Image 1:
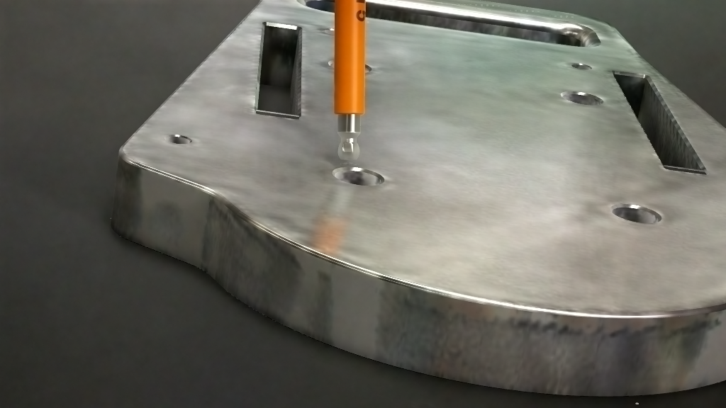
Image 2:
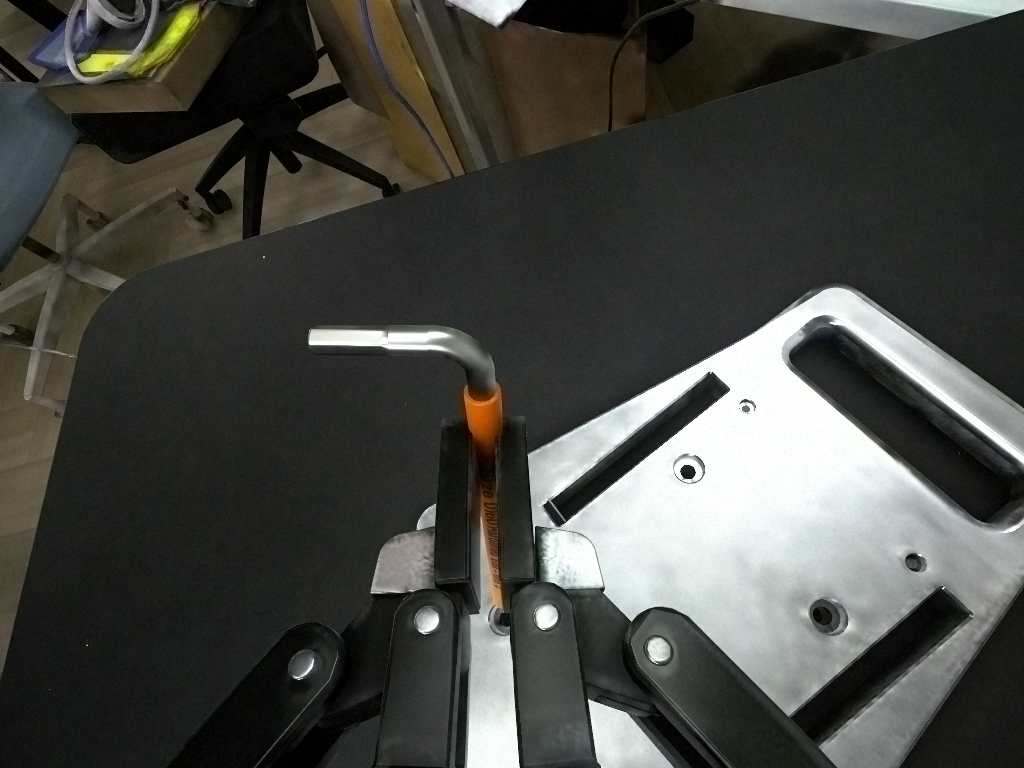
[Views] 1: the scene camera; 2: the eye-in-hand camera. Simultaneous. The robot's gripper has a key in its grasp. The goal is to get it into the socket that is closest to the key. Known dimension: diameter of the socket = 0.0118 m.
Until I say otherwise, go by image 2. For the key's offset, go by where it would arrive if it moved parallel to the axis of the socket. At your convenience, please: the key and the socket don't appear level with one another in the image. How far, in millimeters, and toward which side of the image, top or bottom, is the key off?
Toward the top, 4.2 mm

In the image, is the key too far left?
No

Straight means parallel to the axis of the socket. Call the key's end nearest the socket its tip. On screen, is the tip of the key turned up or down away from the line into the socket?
down

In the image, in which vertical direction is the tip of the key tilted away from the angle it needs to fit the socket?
Down

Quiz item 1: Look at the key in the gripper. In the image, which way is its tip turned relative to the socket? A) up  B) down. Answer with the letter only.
B

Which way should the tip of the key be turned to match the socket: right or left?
Right

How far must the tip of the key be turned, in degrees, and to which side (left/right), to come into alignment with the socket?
12 degrees, right
